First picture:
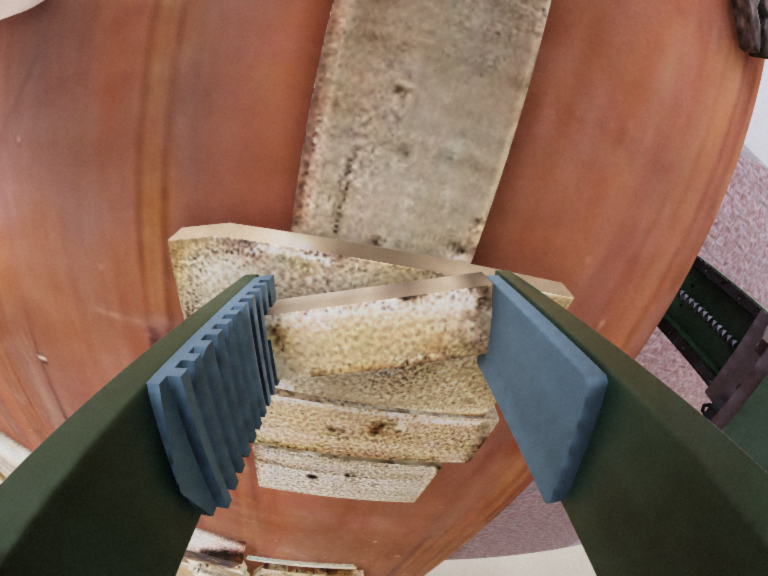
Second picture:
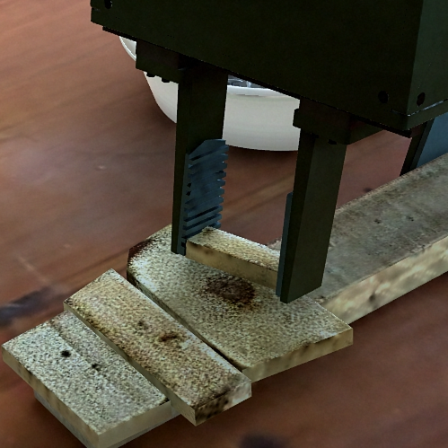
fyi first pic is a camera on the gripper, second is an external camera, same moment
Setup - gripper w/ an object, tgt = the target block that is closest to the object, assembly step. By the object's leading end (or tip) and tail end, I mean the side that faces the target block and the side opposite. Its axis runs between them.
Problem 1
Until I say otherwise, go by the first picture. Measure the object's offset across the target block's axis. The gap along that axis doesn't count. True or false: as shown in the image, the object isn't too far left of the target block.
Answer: True
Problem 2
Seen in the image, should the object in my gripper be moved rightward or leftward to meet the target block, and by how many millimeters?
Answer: Leftward, 3.7 mm
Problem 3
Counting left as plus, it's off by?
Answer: -3.7 mm
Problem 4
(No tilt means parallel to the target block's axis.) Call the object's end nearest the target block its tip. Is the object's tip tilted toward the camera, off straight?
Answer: No.
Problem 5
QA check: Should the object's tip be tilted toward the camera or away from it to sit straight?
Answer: The tip should be tilted 10.0° toward the camera.
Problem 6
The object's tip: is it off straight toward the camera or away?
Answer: Away, by 10.0°.
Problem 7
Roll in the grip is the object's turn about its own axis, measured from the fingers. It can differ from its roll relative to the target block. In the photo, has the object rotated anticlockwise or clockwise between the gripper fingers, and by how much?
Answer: It has rotated 7.1° anticlockwise between the fingers.
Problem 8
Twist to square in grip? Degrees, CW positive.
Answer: +7.1°
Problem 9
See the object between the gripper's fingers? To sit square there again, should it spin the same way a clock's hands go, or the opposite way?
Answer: It should spin the same way as a clock's hands, by 7.1°.
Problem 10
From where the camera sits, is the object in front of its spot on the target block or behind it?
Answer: in front
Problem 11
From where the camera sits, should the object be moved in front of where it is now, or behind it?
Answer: behind
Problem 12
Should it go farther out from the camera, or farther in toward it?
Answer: Farther out from the camera, 11.0 mm.
